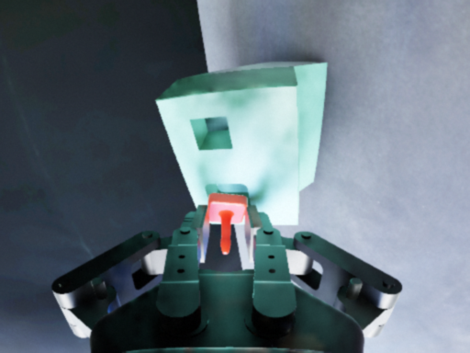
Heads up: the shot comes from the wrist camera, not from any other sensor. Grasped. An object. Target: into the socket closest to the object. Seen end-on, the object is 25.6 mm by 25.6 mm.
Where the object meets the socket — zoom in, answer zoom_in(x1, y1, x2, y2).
zoom_in(160, 160, 270, 270)
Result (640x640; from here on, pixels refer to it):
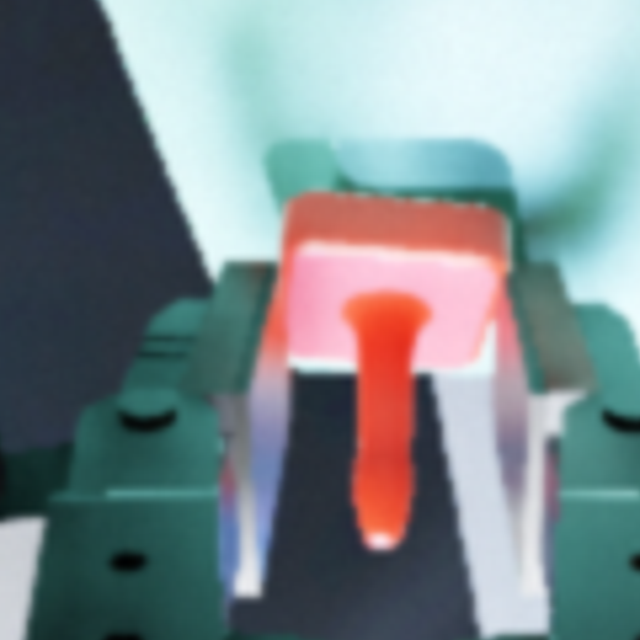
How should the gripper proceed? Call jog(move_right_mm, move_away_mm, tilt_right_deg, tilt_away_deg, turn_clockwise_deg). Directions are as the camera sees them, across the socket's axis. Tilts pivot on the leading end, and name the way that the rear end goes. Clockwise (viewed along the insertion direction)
jog(0.7, -0.3, -11, -5, -19)
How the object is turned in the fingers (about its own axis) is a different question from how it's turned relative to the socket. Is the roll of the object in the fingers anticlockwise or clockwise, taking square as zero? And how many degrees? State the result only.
7 deg clockwise
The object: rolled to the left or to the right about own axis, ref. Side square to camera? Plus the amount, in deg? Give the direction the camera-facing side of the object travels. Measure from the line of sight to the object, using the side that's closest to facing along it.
6 deg right
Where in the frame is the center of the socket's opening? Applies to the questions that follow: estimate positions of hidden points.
(400, 229)
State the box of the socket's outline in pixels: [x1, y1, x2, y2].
[253, 137, 537, 311]
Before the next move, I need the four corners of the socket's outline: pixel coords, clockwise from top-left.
(253, 140), (506, 137), (537, 311), (311, 306)
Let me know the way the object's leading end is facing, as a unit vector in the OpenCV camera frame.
[0.00, -0.75, 0.66]
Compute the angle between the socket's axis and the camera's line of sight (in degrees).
49
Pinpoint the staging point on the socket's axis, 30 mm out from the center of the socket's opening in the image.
(349, 435)
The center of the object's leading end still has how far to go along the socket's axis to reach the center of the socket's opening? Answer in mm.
4.4 mm
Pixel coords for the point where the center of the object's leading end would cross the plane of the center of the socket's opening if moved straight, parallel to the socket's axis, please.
(394, 229)
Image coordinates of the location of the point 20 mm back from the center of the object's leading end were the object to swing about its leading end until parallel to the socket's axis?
(353, 393)
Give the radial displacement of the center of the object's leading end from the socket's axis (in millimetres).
0.8
